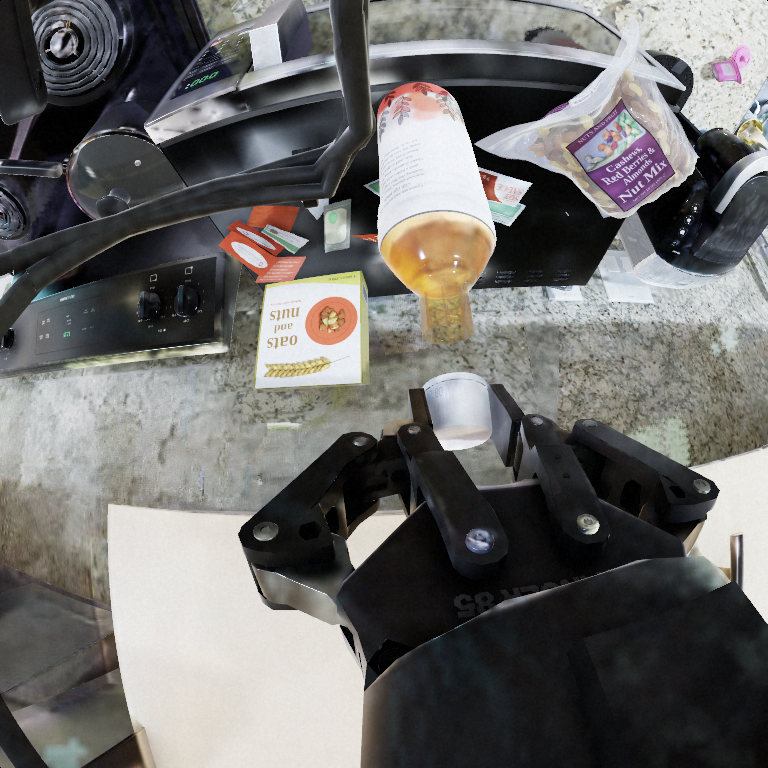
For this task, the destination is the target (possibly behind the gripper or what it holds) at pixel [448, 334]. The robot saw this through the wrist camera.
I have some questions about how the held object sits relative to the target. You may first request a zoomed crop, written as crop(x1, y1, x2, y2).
crop(320, 270, 520, 470)
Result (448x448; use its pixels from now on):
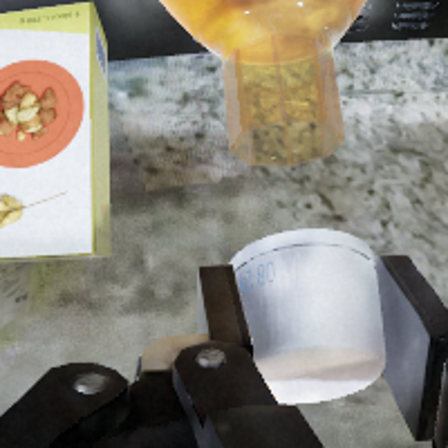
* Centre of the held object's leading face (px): (300, 268)
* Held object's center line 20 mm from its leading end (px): (310, 357)
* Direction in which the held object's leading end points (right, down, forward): [0.00, -0.86, 0.52]
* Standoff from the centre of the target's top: 29 mm
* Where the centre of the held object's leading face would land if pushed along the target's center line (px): (285, 143)
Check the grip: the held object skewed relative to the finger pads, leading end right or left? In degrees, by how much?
Right, 1.1°
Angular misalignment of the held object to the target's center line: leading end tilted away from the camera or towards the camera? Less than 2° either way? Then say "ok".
Away
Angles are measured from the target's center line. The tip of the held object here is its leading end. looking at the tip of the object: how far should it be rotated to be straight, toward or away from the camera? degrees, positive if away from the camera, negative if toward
-12.6°
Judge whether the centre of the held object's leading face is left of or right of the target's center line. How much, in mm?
0 mm
